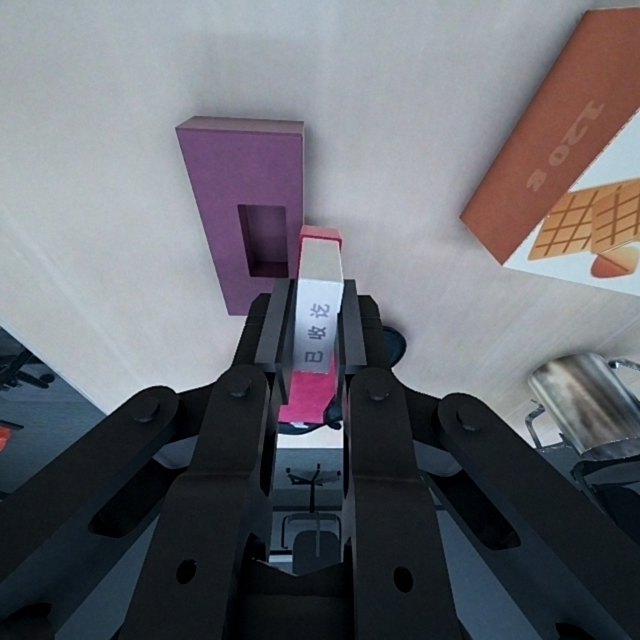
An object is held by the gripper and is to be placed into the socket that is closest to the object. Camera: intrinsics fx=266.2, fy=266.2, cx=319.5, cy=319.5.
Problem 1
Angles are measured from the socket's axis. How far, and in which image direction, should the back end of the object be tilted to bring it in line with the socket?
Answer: 3° to the right

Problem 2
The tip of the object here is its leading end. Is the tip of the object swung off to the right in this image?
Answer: Yes.

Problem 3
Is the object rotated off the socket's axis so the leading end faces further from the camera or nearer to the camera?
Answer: further

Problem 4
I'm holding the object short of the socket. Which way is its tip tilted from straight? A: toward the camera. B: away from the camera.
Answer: B

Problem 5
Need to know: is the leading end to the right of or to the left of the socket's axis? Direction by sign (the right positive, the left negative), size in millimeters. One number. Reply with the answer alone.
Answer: +28

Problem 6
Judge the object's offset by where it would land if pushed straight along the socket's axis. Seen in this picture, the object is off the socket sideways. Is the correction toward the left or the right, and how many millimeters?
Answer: Toward the left, 28 mm

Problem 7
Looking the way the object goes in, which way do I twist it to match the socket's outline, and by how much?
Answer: Counterclockwise, 4°

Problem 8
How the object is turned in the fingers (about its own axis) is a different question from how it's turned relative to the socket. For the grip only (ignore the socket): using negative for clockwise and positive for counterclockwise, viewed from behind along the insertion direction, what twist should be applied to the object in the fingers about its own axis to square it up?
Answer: 6°

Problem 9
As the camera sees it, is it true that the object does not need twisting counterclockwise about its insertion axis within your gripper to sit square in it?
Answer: No

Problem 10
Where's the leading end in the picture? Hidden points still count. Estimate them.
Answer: (316, 265)

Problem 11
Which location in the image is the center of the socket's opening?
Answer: (265, 245)

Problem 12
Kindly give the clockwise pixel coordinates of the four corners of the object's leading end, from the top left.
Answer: (302, 224), (339, 228), (329, 300), (297, 296)

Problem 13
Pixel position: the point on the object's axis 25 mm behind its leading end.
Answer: (316, 282)

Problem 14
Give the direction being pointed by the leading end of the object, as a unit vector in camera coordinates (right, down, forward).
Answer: [0.00, -0.49, 0.87]

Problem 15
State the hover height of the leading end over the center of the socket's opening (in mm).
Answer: 16

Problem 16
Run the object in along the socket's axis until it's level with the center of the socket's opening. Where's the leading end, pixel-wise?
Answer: (316, 248)
